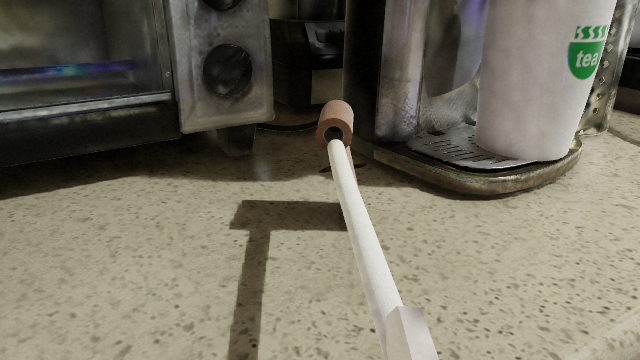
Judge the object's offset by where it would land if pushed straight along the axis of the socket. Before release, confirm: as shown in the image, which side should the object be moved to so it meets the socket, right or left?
Left
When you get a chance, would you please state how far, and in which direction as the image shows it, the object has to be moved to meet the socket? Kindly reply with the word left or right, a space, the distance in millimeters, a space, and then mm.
left 2.1 mm
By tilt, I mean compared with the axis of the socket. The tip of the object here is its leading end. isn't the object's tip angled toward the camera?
no
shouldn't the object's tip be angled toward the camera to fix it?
yes
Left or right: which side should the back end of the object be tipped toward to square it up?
Left
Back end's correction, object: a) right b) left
b
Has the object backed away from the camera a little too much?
Yes
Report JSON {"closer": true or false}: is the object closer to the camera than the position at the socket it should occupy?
{"closer": false}
